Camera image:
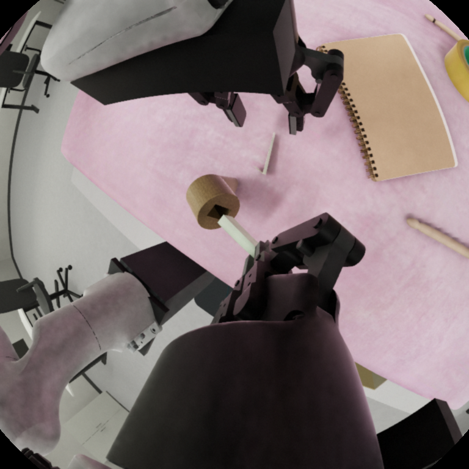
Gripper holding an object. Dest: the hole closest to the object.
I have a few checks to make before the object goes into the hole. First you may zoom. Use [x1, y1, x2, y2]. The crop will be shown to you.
[170, 170, 270, 270]
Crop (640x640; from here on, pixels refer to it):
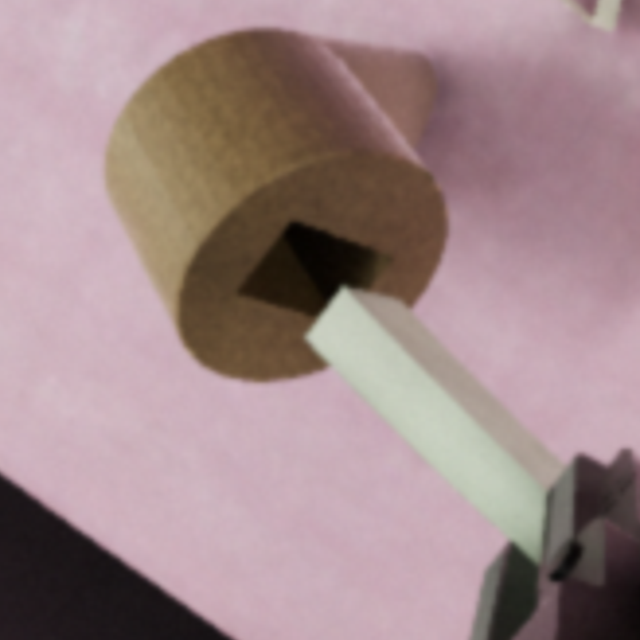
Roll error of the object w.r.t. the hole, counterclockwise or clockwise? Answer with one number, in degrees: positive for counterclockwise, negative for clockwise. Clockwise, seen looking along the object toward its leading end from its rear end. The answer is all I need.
-5.3
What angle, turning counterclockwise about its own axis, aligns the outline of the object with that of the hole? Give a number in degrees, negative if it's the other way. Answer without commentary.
5.3
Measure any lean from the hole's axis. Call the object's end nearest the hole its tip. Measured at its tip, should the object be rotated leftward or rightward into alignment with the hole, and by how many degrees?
Rightward, 12.8°
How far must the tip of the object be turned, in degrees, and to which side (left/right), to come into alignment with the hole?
12.8 degrees, right
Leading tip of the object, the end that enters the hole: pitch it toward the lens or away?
Away
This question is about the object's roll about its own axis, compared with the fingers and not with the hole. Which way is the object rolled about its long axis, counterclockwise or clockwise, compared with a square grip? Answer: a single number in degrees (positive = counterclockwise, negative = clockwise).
-4.8
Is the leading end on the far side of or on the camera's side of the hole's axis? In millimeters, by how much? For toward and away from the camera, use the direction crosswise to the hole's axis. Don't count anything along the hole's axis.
6.7 mm to the camera's side
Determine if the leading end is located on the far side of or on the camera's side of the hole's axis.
camera's side
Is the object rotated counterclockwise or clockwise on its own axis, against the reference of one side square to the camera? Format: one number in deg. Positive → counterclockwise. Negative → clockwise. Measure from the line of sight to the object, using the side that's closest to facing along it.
14.4
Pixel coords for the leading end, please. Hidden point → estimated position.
(353, 318)
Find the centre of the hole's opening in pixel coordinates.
(317, 274)
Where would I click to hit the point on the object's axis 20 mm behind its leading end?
(444, 403)
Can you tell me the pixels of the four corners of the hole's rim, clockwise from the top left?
(292, 219), (395, 257), (339, 324), (235, 293)
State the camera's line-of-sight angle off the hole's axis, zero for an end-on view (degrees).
49.6
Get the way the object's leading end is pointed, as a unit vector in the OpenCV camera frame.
[-0.68, -0.65, 0.34]
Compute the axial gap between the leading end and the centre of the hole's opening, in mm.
17.0
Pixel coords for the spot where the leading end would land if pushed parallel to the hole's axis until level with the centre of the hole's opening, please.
(308, 248)
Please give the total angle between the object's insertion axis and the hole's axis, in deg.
17.9
